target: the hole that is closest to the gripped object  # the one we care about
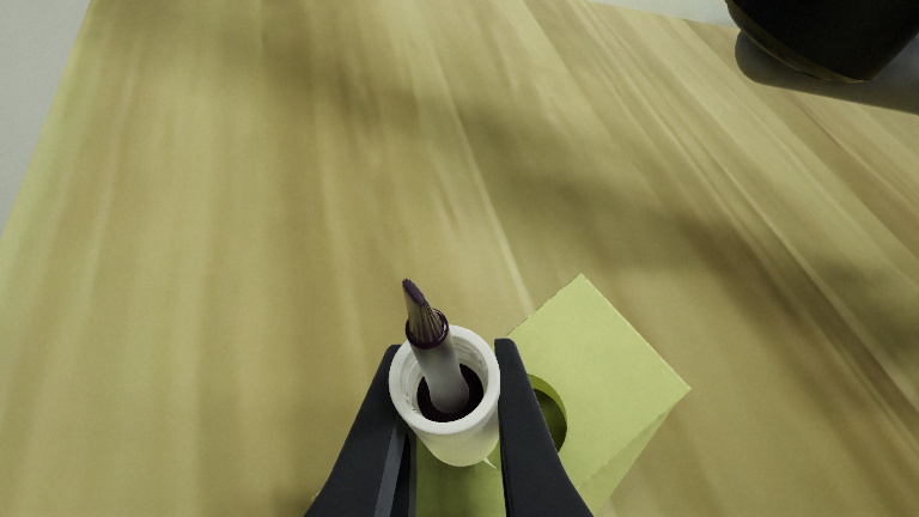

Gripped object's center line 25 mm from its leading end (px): [452, 400]
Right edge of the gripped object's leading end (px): [500, 426]
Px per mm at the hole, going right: 4.9
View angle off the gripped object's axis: 11°
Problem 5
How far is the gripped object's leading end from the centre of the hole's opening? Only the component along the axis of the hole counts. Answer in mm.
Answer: Hard to tell from nearly end-on: probably 0 to 9 mm. A side view would help.
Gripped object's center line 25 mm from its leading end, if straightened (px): [441, 411]
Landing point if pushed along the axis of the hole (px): [463, 427]
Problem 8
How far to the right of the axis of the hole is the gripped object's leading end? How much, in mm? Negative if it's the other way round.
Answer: -11.0
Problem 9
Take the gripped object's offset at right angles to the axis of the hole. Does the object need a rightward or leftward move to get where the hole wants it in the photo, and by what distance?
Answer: Rightward, 11.0 mm
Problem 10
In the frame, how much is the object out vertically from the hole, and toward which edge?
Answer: 1.0 mm, toward the bottom edge
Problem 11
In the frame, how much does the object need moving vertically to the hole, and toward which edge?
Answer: 1.0 mm, toward the top edge
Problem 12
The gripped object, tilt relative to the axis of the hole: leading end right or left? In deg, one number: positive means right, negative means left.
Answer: -4
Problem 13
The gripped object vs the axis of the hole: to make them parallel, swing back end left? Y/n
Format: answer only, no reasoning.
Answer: Yes
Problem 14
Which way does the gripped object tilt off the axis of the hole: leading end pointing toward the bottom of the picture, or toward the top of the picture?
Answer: Down
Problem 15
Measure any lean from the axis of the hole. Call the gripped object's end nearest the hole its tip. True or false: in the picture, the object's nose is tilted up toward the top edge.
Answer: False
